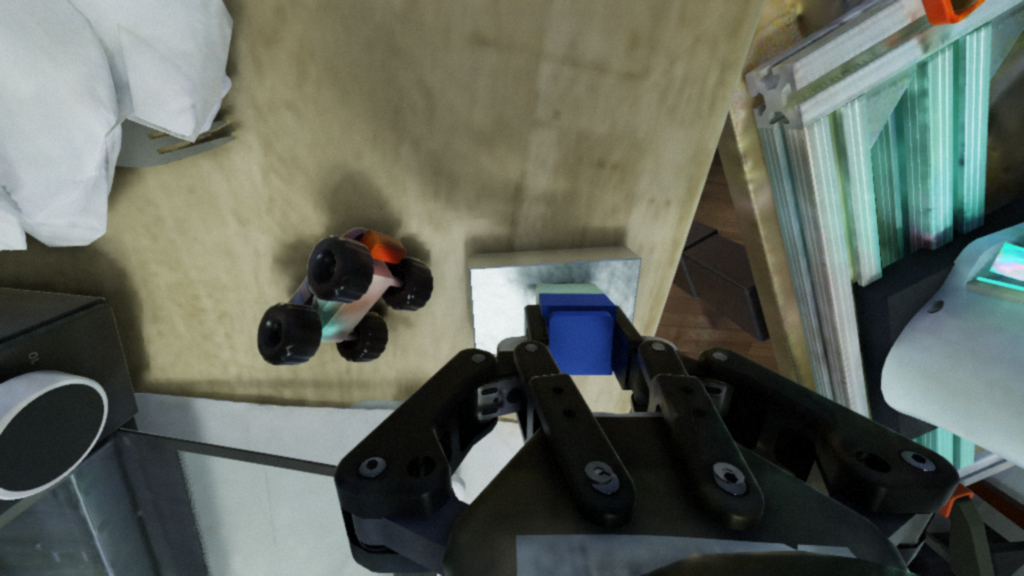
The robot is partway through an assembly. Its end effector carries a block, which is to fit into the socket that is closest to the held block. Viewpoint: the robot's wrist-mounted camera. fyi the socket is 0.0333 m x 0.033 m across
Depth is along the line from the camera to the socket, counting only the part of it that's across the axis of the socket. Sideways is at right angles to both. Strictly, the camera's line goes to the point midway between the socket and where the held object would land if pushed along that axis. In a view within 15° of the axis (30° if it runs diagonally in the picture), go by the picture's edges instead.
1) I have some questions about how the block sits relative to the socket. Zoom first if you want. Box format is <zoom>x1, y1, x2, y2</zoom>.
<zoom>490, 250, 660, 420</zoom>
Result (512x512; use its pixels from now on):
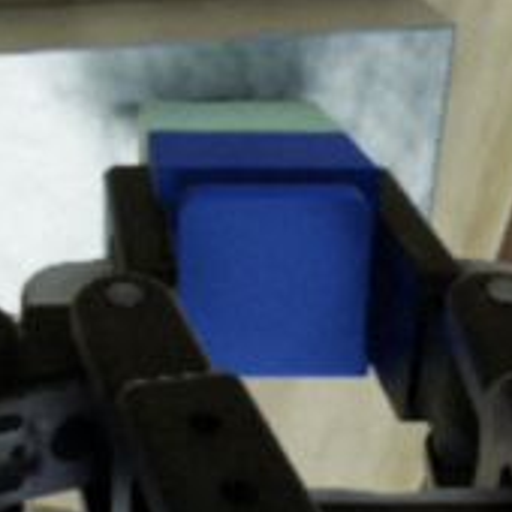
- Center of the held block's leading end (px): [225, 187]
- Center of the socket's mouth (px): [191, 181]
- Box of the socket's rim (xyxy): [102, 92, 283, 265]
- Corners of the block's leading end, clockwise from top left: [138, 100], [318, 100], [309, 271], [136, 272]
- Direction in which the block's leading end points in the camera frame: [-0.01, -0.23, 0.97]
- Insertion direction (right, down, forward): [-0.12, -0.40, 0.91]
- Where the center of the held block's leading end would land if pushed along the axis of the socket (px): [215, 168]
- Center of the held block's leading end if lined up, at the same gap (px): [200, 200]
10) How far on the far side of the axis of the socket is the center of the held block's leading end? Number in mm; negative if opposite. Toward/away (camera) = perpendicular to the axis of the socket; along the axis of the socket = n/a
0
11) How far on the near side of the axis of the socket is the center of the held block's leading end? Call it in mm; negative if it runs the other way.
0
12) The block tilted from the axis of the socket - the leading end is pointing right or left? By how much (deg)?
1.0° right
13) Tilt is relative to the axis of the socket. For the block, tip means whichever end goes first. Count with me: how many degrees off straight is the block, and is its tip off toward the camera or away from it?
12.1 degrees, away from the camera.
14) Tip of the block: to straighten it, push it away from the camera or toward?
Toward
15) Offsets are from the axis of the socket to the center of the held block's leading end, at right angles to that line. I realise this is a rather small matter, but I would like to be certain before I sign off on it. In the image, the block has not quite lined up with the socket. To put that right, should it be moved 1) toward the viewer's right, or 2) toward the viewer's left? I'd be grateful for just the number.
2
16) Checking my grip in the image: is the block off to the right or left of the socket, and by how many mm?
Right, 5 mm
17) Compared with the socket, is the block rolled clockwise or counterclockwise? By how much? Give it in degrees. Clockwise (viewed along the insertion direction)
1.7° clockwise
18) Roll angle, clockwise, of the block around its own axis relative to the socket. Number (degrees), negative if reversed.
1.7
